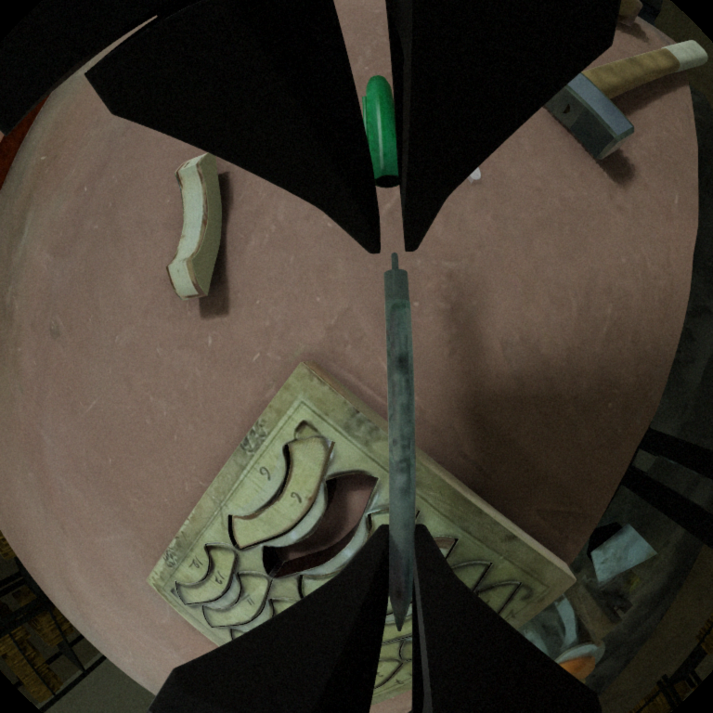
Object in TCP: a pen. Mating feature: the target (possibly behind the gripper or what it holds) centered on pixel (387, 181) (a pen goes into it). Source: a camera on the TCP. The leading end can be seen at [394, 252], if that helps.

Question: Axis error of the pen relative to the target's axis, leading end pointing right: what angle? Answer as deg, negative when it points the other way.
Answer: 0
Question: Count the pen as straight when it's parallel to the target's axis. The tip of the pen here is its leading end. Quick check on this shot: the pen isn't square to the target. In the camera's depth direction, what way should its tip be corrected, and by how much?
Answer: Toward the camera, 11°
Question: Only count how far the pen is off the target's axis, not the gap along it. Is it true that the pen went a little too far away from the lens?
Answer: Yes
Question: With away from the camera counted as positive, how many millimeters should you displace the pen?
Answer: -7.5 mm
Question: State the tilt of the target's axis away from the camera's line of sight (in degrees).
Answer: 61
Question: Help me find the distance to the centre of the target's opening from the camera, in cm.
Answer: 10.3 cm
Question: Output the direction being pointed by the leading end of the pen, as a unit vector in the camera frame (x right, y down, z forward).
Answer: [-0.02, -0.99, 0.16]
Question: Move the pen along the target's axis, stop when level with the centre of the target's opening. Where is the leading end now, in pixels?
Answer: [389, 192]
